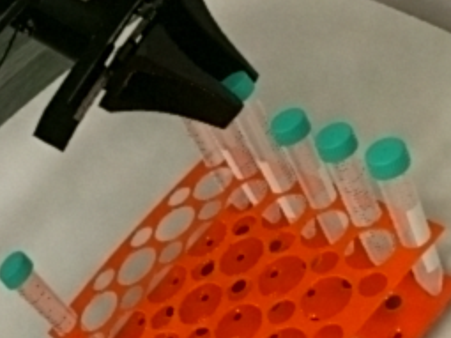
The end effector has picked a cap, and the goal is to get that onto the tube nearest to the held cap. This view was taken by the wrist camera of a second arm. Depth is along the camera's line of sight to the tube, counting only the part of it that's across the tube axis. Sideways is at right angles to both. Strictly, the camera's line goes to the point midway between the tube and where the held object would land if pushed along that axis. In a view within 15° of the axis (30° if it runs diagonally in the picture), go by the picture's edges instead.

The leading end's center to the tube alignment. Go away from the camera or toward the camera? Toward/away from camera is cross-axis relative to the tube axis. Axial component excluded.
toward
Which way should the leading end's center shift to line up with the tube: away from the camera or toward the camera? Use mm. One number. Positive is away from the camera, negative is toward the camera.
-4
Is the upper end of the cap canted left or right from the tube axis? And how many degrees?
left, 7.7°
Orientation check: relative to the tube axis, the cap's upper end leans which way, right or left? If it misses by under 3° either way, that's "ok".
left
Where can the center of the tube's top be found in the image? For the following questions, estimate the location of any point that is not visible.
x=246, y=108
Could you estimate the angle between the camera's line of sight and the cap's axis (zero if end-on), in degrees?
65.6°
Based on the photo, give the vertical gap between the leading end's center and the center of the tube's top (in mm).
8 mm
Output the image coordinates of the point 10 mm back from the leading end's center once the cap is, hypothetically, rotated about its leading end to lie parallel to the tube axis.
x=232, y=82
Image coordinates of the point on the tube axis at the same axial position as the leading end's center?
x=242, y=98
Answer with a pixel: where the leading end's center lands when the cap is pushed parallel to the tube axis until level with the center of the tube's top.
x=243, y=106
